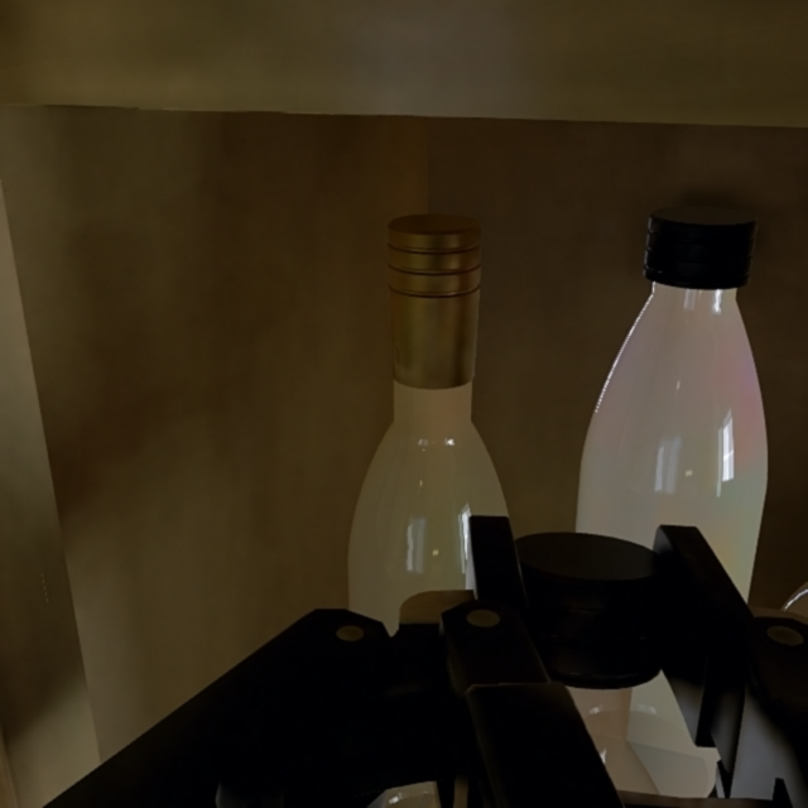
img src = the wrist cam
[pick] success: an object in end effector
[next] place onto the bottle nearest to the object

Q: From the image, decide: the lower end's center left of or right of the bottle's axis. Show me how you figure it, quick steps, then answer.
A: Lower end at [578, 653], bottle at [565, 667]
Gap along the axis ≈ 5.7 mm
Pushed straight on, it lands at [576, 678]
Its miss has a component of 11.5 px right
Scale that way ≈ 5.47 px/mm
Offset = 11.5 / 5.47 = 2.1 mm
Final answer: Right
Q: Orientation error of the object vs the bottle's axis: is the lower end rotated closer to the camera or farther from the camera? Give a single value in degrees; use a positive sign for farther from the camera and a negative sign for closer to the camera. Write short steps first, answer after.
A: Lower end at [578, 653]
10 mm back along its center line: [582, 601]
If it were straight, that would be at [582, 607]
The difference has a component of 7.9 px farther from the camera
At about 3.18 px/mm, that's 7.9 / 3.18 = 2.5 mm
Its upper end leans asin(2.5 / 10) = 14° that way, so its lower end points closer to the camera
Final answer: -14
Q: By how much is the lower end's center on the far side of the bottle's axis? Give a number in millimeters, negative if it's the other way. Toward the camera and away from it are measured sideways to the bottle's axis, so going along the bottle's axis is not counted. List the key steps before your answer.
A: Lower end at [578, 653], bottle at [565, 667]
Gap along the axis ≈ 5.7 mm
Pushed straight on, it lands at [576, 678]
Its miss has a component of 10.1 px closer to the camera
Scale that way ≈ 3.43 px/mm
Offset = 10.1 / 3.43 = 2.9 mm
Final answer: -2.9
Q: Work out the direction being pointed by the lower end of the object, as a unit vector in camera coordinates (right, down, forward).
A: [-0.04, 0.99, 0.14]
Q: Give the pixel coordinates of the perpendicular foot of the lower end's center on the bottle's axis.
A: [567, 642]
